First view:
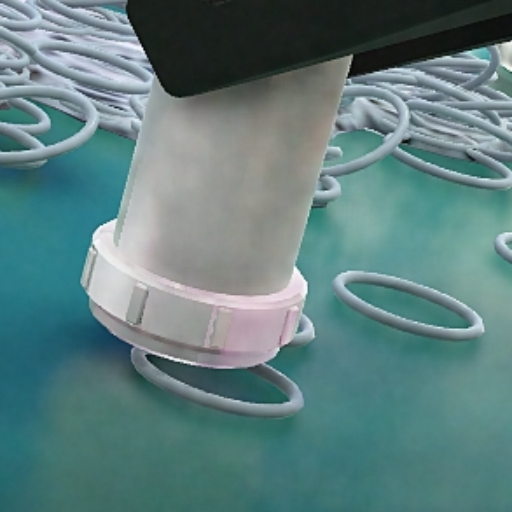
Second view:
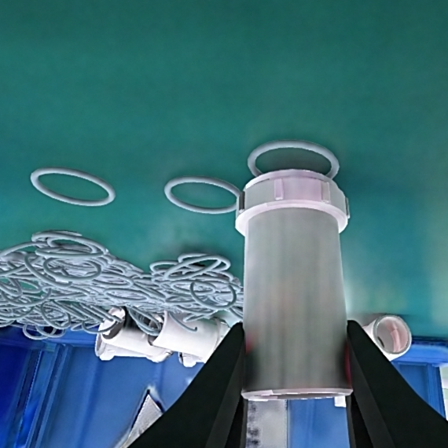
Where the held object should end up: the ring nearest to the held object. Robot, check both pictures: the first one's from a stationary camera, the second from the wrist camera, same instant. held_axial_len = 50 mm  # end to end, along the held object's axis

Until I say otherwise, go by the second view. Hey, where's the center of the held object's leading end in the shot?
(290, 192)

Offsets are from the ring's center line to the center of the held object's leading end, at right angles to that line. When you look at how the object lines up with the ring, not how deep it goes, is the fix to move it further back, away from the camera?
No

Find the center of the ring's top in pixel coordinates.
(292, 168)

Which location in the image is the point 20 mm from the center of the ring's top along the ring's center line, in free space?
(288, 240)

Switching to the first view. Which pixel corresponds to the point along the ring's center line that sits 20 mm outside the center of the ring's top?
(262, 234)

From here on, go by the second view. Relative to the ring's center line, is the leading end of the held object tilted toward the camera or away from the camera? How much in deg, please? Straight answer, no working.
Away, 1 degree

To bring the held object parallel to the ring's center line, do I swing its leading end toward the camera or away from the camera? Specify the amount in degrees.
Toward, 1 degree

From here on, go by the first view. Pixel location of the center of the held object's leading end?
(183, 328)

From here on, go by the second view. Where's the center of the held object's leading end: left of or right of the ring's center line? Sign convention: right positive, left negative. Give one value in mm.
-0.2

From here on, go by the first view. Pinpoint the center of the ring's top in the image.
(219, 371)

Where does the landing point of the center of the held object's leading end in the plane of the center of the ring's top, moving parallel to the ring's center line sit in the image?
(177, 347)

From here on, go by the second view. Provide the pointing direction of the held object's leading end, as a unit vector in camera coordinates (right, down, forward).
[-0.03, -0.86, 0.51]

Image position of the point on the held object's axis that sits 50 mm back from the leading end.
(297, 394)

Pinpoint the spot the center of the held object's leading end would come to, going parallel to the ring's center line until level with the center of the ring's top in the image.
(291, 183)

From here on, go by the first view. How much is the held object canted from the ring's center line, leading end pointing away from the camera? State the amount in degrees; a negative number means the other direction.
4

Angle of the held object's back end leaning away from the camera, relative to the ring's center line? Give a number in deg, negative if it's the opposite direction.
-4

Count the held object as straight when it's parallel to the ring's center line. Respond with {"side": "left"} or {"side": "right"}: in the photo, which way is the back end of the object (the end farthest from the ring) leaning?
{"side": "left"}
